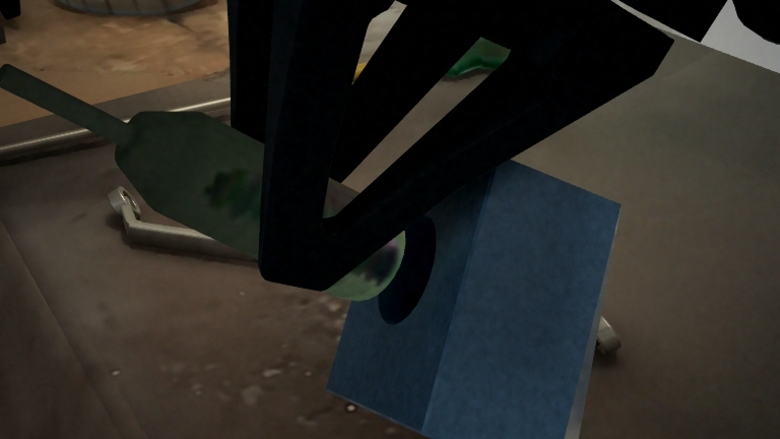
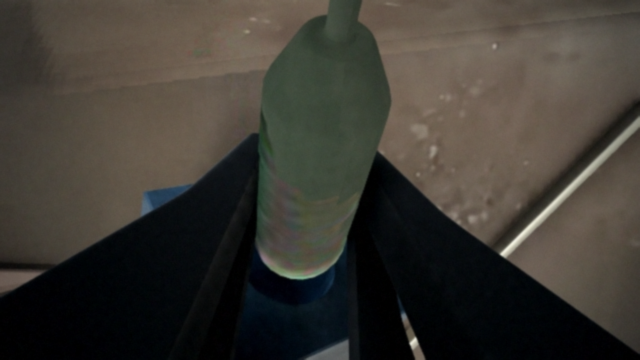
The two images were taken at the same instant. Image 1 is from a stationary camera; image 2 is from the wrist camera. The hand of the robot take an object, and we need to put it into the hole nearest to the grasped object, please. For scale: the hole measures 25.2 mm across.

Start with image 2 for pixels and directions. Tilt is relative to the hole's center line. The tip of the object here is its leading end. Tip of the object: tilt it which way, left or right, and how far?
7° to the left
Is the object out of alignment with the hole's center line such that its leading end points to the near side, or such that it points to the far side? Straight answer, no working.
far side
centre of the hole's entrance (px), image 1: [405, 268]
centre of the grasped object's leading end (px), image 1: [373, 257]
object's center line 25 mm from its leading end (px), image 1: [283, 212]
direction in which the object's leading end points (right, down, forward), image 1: [0.71, 0.38, 0.59]
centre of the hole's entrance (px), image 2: [288, 260]
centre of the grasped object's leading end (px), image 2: [297, 241]
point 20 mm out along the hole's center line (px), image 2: [312, 208]
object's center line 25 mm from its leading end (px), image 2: [309, 182]
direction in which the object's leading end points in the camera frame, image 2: [-0.13, 0.58, 0.80]
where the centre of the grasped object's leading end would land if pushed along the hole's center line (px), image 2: [288, 260]
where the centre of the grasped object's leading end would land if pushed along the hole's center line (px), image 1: [405, 267]
